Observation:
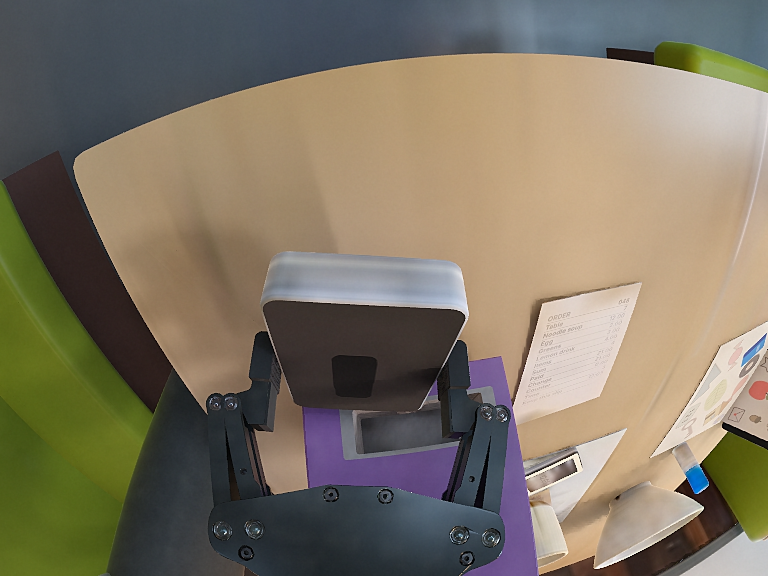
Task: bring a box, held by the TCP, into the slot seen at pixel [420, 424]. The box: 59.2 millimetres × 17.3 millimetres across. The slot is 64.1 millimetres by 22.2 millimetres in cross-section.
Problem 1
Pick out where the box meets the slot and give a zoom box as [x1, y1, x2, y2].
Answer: [200, 106, 670, 576]
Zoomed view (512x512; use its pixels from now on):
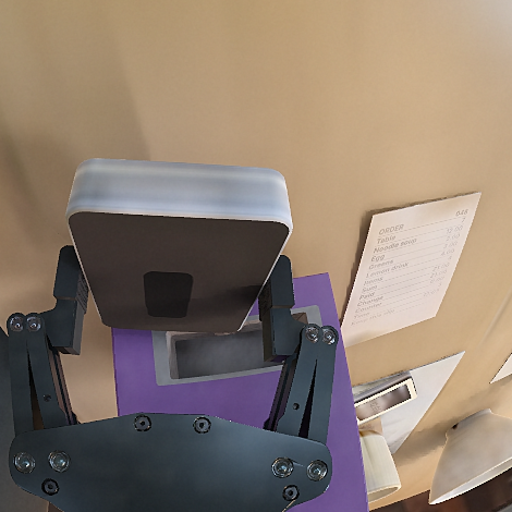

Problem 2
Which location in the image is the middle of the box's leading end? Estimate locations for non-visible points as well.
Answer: [171, 313]

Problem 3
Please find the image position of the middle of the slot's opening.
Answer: [240, 346]

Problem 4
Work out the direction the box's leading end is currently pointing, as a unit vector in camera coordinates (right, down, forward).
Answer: [-0.09, 0.61, 0.79]

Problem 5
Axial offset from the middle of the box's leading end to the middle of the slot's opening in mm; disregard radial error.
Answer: Hard to tell from nearly end-on: roughly 0 to 11 mm. A side view would help.

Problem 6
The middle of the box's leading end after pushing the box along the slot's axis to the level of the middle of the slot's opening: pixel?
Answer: [173, 316]

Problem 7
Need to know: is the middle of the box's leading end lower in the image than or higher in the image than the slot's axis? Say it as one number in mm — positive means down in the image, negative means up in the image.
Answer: -14.4

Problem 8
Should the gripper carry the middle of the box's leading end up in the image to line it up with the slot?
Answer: no

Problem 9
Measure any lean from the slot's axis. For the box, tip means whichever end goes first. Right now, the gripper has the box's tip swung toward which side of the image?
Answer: Left

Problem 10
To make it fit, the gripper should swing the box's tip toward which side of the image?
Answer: Right

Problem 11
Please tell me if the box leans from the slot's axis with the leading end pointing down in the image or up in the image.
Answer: down

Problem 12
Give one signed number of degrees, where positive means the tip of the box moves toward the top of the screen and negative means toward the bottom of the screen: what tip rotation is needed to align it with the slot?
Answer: 10

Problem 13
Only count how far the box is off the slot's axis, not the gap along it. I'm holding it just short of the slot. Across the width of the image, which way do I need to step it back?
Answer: To the right.

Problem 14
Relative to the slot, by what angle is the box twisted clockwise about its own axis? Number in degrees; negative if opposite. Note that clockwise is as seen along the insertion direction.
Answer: +7

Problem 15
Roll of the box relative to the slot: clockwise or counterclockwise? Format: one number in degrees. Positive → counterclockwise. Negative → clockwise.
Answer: -7

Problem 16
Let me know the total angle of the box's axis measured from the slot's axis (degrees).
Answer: 13
